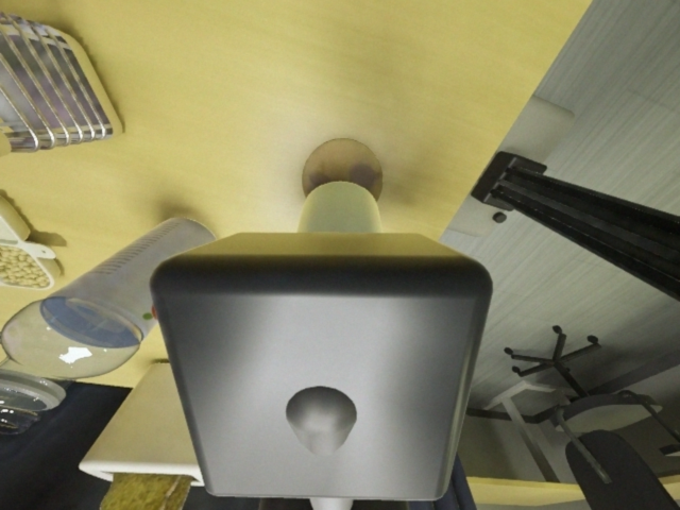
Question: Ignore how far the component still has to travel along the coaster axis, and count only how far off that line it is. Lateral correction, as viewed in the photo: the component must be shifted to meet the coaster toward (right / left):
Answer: Right

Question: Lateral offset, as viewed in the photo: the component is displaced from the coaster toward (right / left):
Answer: Left

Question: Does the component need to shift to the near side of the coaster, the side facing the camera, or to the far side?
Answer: near

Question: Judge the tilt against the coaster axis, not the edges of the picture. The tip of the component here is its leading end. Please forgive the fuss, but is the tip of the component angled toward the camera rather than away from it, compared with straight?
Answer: Yes
